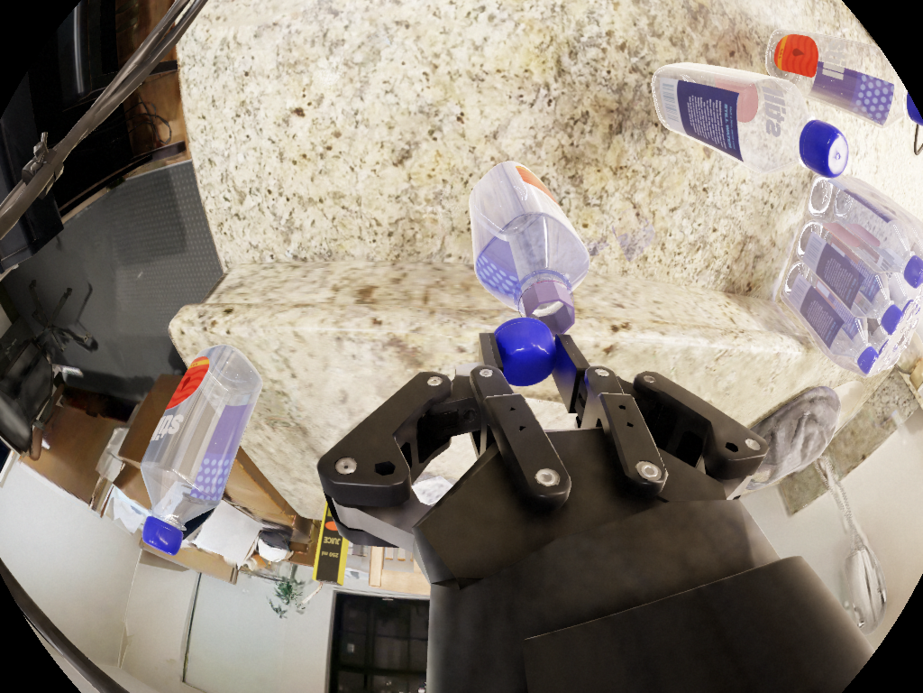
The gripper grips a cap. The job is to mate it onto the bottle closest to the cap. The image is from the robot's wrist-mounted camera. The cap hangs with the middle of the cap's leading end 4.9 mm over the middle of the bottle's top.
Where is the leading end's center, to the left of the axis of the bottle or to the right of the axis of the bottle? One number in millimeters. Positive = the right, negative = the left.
-17.3
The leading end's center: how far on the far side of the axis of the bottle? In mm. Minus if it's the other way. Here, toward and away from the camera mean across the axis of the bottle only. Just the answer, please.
3.6
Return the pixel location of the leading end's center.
(520, 339)
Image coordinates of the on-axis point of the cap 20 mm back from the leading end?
(526, 368)
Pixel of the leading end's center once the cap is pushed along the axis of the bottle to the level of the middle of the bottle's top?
(519, 333)
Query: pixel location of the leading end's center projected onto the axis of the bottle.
(553, 326)
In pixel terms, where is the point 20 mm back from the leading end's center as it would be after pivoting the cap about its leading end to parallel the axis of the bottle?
(526, 368)
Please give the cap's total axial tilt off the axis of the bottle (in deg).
0 degrees
